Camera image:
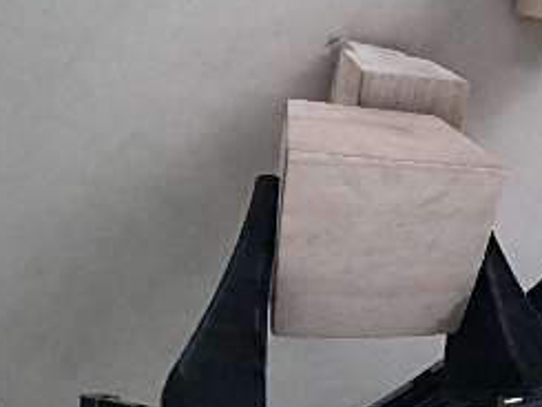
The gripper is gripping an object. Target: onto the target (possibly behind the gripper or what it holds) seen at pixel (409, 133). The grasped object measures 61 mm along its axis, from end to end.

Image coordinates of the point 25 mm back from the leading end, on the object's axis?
(363, 205)

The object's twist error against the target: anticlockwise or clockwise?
The twist error is clockwise.

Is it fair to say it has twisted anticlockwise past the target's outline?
No

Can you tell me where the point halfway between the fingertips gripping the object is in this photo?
(368, 199)

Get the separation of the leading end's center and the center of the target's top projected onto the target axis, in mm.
6.8

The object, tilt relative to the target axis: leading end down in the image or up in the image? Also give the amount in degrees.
5 degrees down

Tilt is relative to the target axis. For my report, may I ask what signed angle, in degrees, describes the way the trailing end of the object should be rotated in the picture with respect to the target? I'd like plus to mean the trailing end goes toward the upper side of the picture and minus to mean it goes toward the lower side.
-5°

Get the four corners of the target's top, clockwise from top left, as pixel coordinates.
(362, 70), (472, 83), (448, 185), (345, 184)

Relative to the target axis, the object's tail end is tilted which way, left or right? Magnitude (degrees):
3 degrees left

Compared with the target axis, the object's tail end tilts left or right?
left

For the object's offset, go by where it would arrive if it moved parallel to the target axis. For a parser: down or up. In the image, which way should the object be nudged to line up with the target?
up

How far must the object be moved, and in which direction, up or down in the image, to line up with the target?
14.3 mm up

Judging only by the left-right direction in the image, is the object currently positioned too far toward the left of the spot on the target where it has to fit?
Yes

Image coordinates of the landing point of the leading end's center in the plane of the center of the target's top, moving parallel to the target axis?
(349, 171)

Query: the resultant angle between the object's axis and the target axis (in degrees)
6
